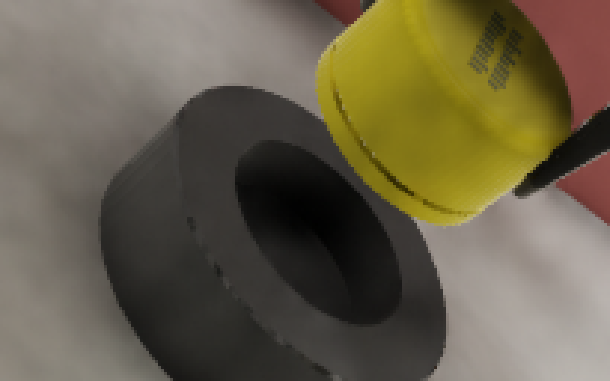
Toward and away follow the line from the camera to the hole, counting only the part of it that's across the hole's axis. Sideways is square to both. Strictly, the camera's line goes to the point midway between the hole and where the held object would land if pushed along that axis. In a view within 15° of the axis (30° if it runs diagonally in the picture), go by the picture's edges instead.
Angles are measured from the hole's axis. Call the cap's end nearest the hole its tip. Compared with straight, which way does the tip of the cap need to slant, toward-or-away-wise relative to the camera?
Toward the camera
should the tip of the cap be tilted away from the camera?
no
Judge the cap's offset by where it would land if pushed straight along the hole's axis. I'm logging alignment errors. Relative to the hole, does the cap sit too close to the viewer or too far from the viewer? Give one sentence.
It sits too close to the viewer.
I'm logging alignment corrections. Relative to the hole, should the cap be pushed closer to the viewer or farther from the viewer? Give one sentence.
It should be pushed farther from the viewer.
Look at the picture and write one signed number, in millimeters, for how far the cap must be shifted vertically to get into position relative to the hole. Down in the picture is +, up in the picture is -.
+3.7 mm
